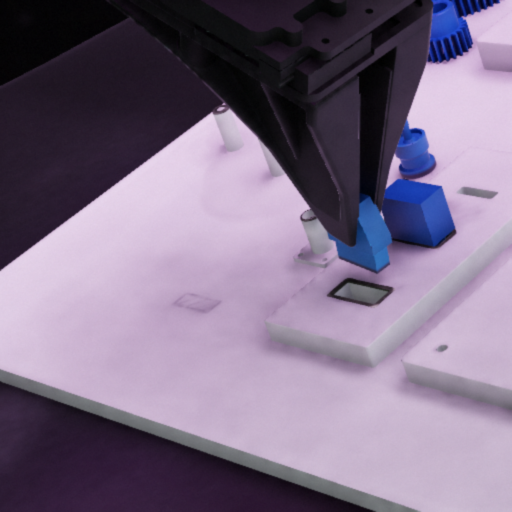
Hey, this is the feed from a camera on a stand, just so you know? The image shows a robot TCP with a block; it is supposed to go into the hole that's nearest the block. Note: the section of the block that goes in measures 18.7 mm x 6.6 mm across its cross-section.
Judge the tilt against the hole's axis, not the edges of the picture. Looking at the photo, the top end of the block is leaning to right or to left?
right
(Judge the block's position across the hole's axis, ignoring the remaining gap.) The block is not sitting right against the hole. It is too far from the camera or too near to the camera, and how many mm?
Too far from the camera, by 10.2 mm.
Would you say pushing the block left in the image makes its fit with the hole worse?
No
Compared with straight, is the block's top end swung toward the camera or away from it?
The top end is swung toward the camera.
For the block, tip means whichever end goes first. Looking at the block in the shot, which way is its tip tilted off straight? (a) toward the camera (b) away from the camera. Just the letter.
b
